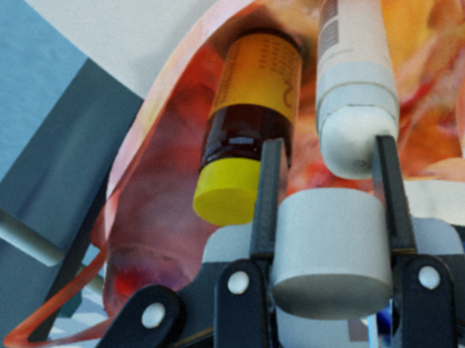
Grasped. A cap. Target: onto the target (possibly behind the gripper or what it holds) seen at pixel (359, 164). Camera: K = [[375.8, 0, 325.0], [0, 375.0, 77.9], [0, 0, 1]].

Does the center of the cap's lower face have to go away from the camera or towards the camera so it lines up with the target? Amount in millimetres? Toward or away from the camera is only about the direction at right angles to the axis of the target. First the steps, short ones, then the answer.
Leading end at [331, 223], target at [359, 164]
Gap along the axis ≈ 22.1 mm
Pushed straight on, it lands at [331, 160]
Its miss has a component of 4.3 px towards the camera
Scale that way ≈ 1.62 px/mm
Offset = 4.3 / 1.62 = 2.7 mm
Answer: 2.7 mm away

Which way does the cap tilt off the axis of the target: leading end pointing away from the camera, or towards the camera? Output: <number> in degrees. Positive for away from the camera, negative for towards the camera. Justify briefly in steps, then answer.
If it were straight, the cap would be seen about 65° from end-on
It's seen about 67° from end-on
Its tail end leans 67 - 65 = 2° away from the camera, so its leading end points towards the camera
Answer: -2

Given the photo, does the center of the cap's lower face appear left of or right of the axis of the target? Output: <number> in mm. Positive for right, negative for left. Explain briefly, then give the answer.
Leading end at [331, 223], target at [359, 164]
Gap along the axis ≈ 22.1 mm
Pushed straight on, it lands at [331, 160]
Its miss has a component of 28.0 px left
Scale that way ≈ 2.9 px/mm
Offset = 28.0 / 2.9 = 9.7 mm
Answer: -9.7

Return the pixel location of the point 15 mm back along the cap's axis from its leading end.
[331, 277]
